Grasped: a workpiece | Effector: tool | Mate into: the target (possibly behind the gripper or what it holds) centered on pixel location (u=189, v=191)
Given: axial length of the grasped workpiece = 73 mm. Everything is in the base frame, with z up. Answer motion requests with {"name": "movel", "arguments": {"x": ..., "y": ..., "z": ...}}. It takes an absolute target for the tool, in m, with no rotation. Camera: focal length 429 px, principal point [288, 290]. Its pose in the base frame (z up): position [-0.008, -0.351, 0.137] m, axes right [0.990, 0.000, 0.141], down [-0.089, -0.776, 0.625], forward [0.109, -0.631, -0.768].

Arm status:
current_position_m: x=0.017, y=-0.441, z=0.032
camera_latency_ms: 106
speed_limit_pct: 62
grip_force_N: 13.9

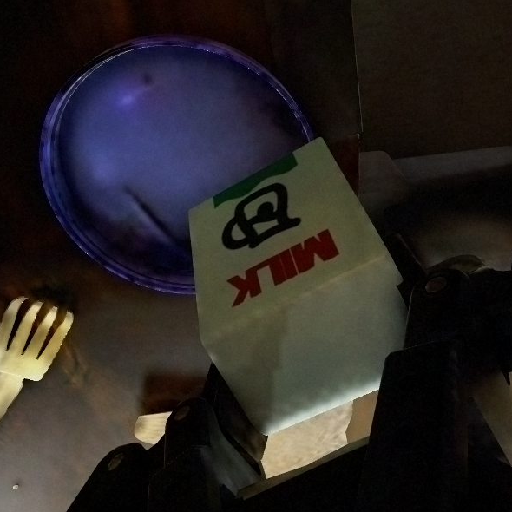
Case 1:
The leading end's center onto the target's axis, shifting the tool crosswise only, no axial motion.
{"name": "movel", "arguments": {"x": -0.017, "y": -0.430, "z": 0.032}}

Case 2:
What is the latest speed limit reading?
62%
